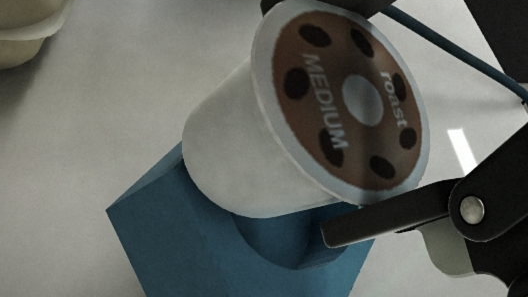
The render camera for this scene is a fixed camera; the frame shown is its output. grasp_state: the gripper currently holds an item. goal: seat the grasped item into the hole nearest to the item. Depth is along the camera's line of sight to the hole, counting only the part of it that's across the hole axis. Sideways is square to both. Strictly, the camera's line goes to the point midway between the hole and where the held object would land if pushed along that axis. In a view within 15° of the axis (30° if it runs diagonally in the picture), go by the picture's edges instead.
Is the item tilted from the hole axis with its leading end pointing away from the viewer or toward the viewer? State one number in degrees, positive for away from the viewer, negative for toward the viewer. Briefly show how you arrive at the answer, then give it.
Leading end at (251, 155)
30 mm back along its center line: (320, 120)
If it were straight, that would be at (319, 119)
The difference has a component of 1.0 px away from the viewer
At about 3.02 px/mm, that's 1.0 / 3.02 = 0.3 mm
Its tail end leans asin(0.3 / 30) = 1° that way, so its leading end points toward the viewer
So: -1
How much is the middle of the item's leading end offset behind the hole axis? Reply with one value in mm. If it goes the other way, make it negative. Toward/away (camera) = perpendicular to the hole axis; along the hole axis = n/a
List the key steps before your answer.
Leading end at (251, 155), hole at (301, 198)
Gap along the axis ≈ 2.6 mm
Pushed straight in, it lands at (246, 158)
Its miss has a component of 28.0 px toward the viewer
Scale that way ≈ 2.95 px/mm
Offset = 28.0 / 2.95 = 9.5 mm
So: -9.5
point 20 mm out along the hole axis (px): (344, 180)
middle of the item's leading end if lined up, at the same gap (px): (306, 195)
